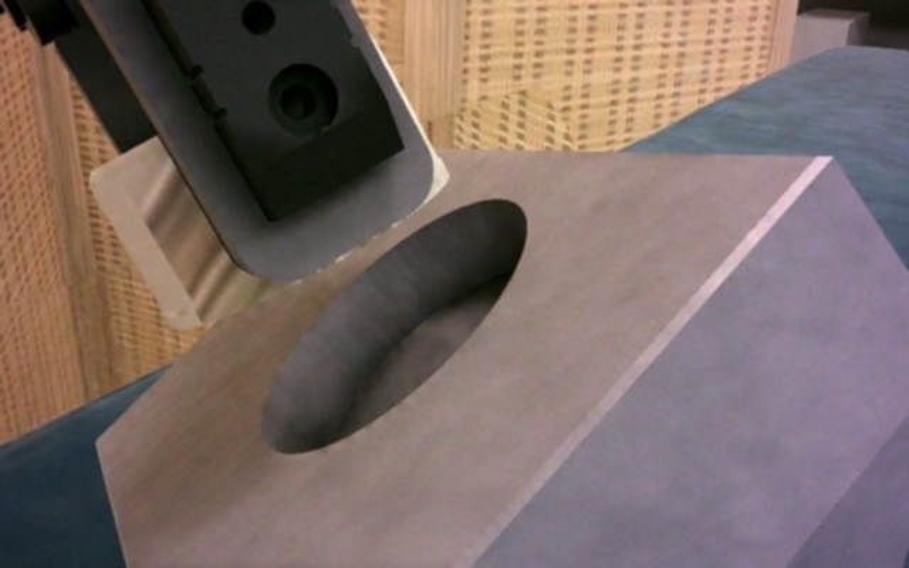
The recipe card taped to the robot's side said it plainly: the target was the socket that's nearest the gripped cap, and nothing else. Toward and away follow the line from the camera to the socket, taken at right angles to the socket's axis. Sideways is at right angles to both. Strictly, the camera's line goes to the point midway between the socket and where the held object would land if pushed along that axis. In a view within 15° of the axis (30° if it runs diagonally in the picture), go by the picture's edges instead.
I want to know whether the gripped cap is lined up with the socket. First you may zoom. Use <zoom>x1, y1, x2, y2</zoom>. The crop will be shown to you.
<zoom>220, 40, 740, 560</zoom>
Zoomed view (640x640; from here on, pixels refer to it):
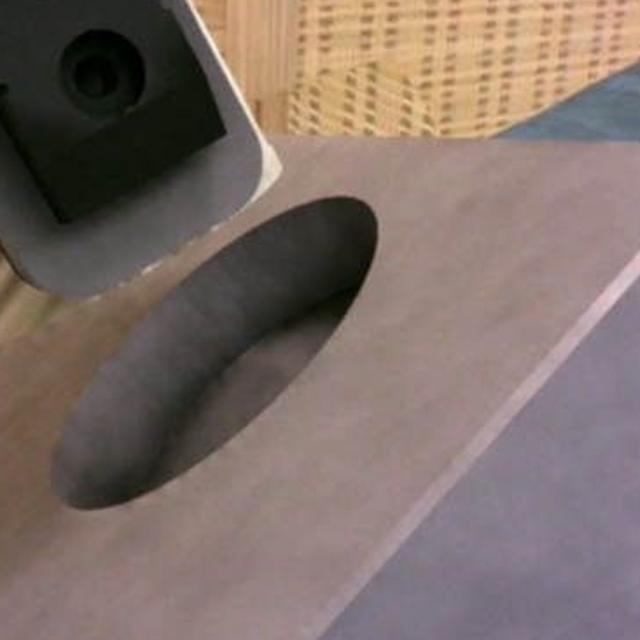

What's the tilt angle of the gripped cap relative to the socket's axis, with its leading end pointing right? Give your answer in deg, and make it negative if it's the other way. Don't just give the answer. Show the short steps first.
Leading end at x=111, y=254
10 mm back along its center line: x=61, y=166
If it were straight, that would be at x=41, y=182
The difference has a component of 24.7 px right
At about 10.24 px/mm, that's 24.7 / 10.24 = 2.4 mm
Its tail end leans asin(2.4 / 10) = 14° that way, so its leading end points left
So: -14

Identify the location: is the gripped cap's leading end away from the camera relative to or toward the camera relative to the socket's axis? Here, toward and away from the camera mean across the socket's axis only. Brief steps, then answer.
Leading end at x=111, y=254, socket at x=207, y=342
Gap along the axis ≈ 12.1 mm
Pushed straight in, it lands at x=189, y=336
Its miss has a component of 17.4 px away from the camera
Scale that way ≈ 3.37 px/mm
Offset = 17.4 / 3.37 = 5.2 mm
So: away

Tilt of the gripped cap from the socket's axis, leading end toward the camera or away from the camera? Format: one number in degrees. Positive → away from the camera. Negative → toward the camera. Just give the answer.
-6
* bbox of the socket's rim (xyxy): [50, 196, 376, 510]
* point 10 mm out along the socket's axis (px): x=141, y=272
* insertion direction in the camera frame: [0.62, 0.69, 0.37]
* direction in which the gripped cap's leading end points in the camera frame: [0.45, 0.86, 0.24]
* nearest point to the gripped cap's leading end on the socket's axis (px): x=127, y=257
